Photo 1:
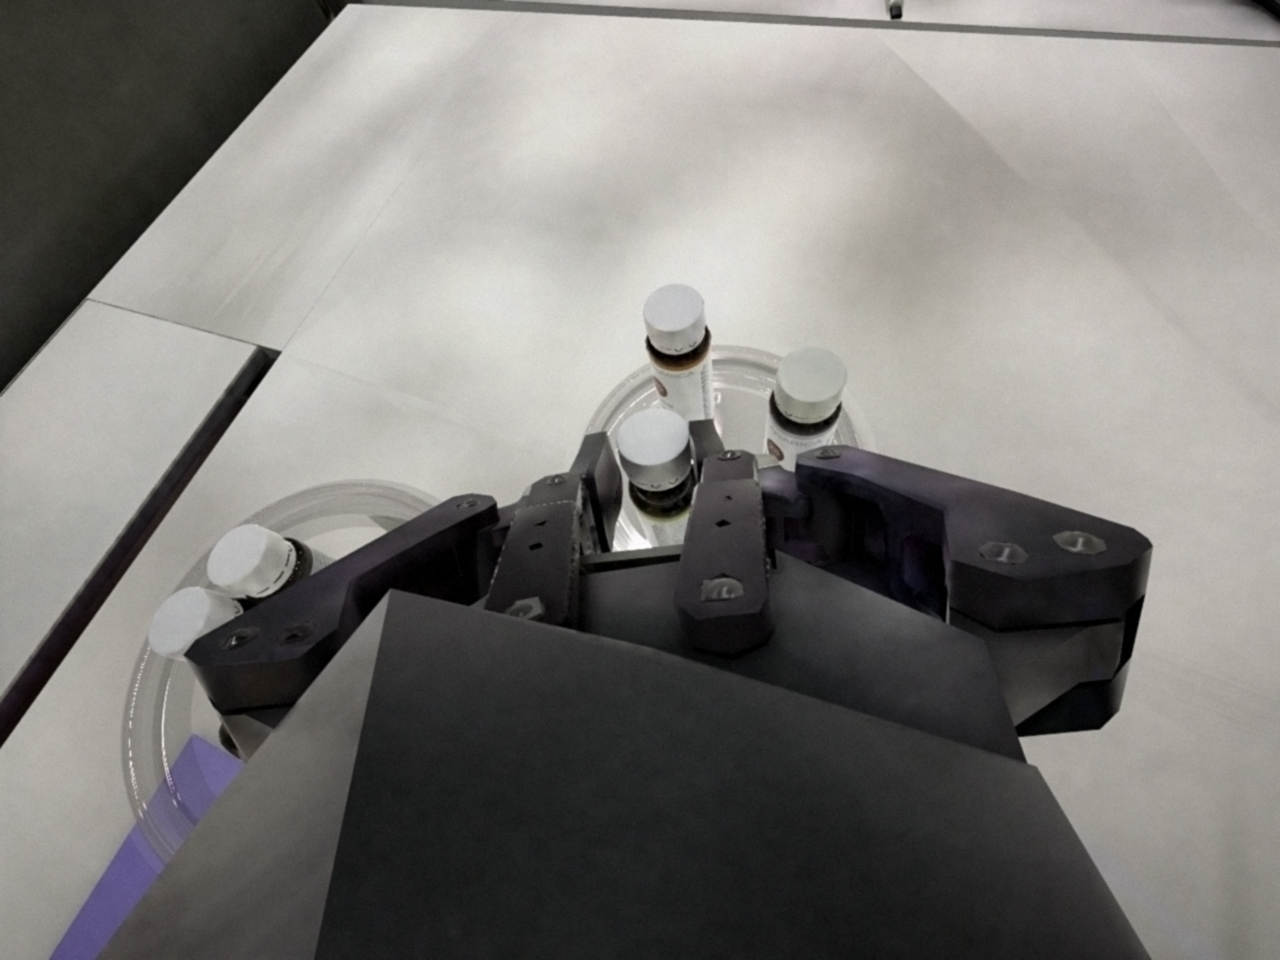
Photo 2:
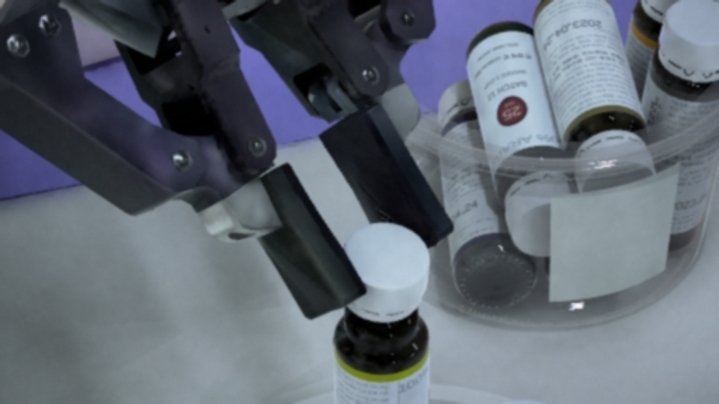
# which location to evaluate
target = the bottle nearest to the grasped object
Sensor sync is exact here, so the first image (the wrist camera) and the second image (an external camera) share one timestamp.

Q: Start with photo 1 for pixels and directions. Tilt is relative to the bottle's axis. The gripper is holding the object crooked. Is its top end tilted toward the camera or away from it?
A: away
